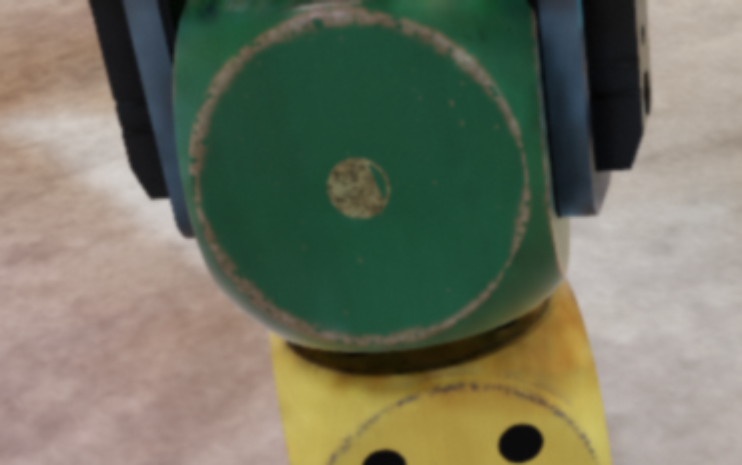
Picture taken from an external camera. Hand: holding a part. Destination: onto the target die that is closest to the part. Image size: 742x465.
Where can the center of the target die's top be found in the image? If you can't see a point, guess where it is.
(418, 301)
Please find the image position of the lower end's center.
(410, 291)
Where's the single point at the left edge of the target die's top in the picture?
(270, 325)
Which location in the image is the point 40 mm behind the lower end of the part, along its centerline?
(370, 29)
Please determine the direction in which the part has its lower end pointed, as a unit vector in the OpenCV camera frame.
[0.13, 0.87, 0.48]
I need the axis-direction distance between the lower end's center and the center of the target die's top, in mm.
5 mm
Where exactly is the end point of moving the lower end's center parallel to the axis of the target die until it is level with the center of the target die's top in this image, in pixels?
(415, 318)
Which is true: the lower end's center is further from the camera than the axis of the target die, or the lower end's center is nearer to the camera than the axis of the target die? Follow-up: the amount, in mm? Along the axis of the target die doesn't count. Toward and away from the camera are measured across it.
nearer, 6 mm
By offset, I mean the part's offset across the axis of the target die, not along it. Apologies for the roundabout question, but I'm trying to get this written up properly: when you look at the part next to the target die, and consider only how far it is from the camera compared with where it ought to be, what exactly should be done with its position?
Move it farther from the camera
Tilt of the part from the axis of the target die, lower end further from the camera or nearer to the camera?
nearer
